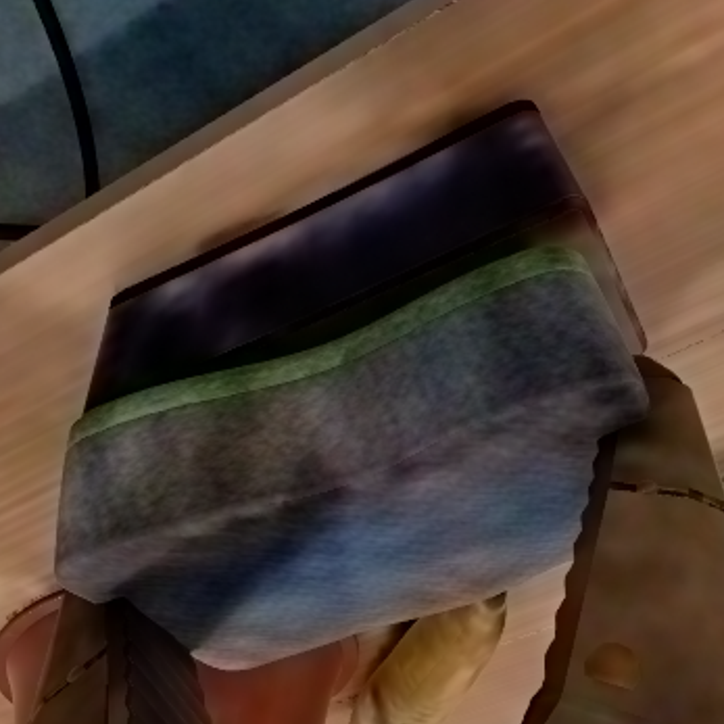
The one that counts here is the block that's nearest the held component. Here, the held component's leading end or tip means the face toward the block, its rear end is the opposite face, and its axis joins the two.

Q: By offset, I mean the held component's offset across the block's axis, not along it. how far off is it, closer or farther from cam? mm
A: farther, 2.8 mm
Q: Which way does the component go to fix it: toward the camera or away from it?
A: Toward the camera, 2.8 mm.
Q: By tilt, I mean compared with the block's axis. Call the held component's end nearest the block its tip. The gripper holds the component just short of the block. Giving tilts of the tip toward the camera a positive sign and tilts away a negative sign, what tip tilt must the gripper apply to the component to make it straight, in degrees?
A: -6°
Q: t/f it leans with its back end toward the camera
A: false
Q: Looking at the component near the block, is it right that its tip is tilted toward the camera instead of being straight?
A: Yes
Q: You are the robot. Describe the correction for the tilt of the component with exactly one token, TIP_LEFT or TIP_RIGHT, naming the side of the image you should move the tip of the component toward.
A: TIP_RIGHT
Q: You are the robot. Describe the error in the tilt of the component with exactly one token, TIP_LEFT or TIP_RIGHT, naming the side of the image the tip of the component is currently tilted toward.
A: TIP_LEFT
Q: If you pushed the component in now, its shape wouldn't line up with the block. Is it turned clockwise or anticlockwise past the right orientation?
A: It's turned clockwise past it.
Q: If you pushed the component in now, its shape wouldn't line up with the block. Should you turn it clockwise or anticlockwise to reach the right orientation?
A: Turn it anticlockwise.
